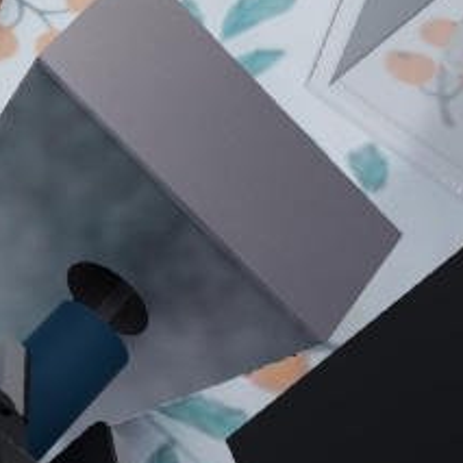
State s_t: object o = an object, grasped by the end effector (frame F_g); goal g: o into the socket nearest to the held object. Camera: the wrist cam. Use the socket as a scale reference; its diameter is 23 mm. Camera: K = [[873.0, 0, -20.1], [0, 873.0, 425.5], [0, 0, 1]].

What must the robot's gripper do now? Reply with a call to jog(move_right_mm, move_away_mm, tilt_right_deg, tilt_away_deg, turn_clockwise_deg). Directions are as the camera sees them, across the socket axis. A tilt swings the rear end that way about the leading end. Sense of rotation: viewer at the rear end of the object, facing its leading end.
jog(-2.7, -0.2, 2, -8, 0)
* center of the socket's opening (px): (106, 299)
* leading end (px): (93, 332)
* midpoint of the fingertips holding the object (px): (31, 428)
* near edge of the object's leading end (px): (104, 319)
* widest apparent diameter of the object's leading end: 91 px
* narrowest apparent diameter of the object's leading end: 33 px
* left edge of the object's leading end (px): (59, 301)
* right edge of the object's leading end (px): (127, 363)
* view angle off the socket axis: 59 degrees
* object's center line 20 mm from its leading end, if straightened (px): (42, 393)
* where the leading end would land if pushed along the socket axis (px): (115, 307)
